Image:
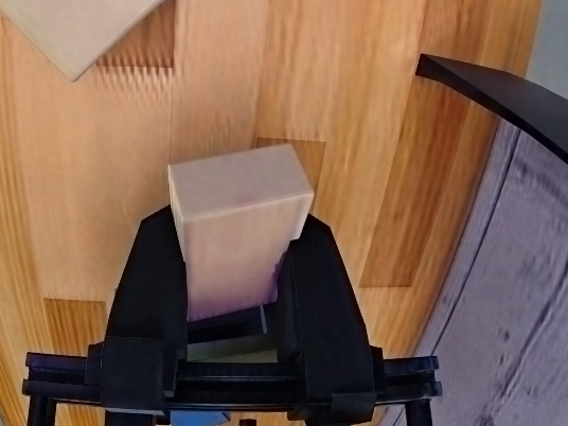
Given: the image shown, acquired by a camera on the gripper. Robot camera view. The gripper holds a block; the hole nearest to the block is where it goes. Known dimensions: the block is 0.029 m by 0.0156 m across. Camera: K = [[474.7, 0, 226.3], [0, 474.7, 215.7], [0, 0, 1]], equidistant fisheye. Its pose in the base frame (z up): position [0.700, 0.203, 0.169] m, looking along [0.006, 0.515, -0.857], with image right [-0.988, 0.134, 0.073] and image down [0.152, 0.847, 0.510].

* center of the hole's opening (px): [217, 315]
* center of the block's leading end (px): [226, 291]
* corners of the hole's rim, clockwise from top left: [170, 298], [259, 285], [267, 332], [174, 346]
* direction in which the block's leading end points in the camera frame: [-0.05, 0.54, 0.84]
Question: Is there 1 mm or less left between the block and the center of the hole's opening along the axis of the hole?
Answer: no
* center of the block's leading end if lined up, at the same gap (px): [215, 308]
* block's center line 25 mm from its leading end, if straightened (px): [218, 256]
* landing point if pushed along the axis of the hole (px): [228, 299]
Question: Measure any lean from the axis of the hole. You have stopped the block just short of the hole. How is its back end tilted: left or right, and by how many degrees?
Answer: Right, 8°
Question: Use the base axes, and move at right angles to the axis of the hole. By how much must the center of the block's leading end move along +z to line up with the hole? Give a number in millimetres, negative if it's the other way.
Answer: 4.5
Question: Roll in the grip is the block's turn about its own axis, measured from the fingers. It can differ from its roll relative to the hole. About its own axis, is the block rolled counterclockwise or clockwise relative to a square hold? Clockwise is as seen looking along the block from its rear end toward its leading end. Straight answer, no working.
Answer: counterclockwise
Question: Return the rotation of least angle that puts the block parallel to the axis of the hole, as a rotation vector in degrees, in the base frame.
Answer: [0, 3, 7]
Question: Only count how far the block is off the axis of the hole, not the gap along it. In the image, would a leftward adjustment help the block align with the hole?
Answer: Yes
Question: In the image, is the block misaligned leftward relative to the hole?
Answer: No
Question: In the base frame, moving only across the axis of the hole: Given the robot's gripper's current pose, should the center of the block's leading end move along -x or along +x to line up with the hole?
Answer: +x
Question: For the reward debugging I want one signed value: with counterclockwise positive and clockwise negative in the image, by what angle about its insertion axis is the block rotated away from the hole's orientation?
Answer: 8°
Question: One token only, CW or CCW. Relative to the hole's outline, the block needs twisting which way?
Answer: CW
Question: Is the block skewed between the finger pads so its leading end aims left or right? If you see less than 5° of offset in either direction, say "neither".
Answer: neither
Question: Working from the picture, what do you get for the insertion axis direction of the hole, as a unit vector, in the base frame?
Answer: [0.00, 0.89, -0.45]
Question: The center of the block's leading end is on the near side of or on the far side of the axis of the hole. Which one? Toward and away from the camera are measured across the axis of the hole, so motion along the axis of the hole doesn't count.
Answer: far side
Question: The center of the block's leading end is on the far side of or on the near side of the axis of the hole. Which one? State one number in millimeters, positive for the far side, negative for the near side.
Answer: 4.5
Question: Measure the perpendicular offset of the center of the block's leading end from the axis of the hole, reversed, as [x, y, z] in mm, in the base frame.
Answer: [4.2, 2.3, 4.5]
